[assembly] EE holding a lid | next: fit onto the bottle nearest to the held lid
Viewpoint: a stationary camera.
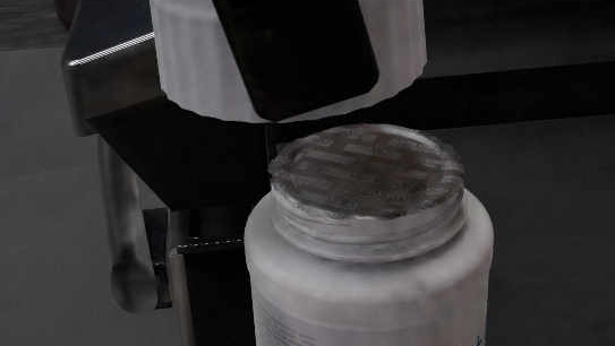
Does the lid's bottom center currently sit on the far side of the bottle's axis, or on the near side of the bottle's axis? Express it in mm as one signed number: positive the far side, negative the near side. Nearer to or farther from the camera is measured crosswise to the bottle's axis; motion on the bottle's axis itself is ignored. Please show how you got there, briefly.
Bottom at [293, 66], bottle at [366, 165]
Gap along the axis ≈ 23.4 mm
Pushed straight on, it lands at [298, 171]
Its miss has a component of 3.3 px to the near side
Scale that way ≈ 2.37 px/mm
Offset = 3.3 / 2.37 = 1.4 mm
Answer: -1.4

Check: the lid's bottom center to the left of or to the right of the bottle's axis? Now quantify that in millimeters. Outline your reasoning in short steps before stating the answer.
Bottom at [293, 66], bottle at [366, 165]
Gap along the axis ≈ 23.4 mm
Pushed straight on, it lands at [298, 171]
Its miss has a component of 67.3 px left
Scale that way ≈ 4.87 px/mm
Offset = 67.3 / 4.87 = 13.8 mm
Answer: 13.8 mm left

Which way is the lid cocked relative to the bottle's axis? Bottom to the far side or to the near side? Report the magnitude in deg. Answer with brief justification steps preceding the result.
If it were straight, the lid would be seen about 67° from end-on
It's seen about 68° from end-on
Its tail end leans 68 - 67 = 1° to the far side, so its bottom points to the near side
Answer: 1° to the near side
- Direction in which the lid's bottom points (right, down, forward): [0.08, 0.89, 0.45]
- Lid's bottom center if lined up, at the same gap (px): [364, 61]
